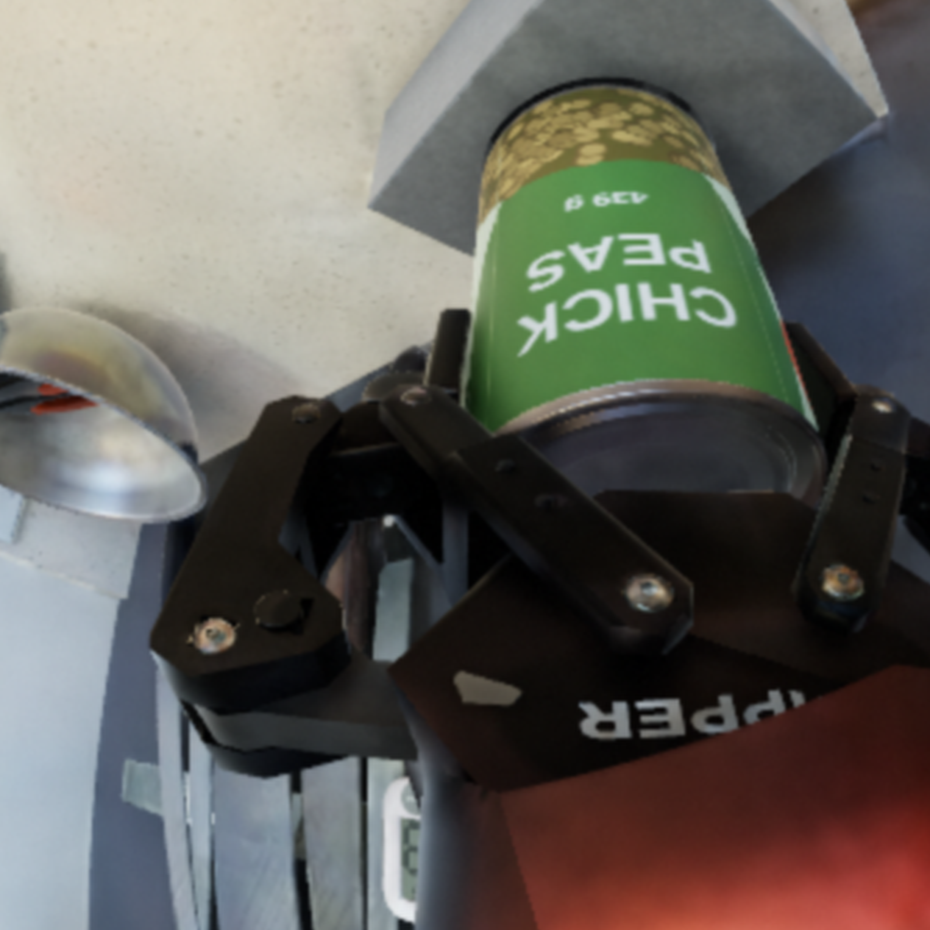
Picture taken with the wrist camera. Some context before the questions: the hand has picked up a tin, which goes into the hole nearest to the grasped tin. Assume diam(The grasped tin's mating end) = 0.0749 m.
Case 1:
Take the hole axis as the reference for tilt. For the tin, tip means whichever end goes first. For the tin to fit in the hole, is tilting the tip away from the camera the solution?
No
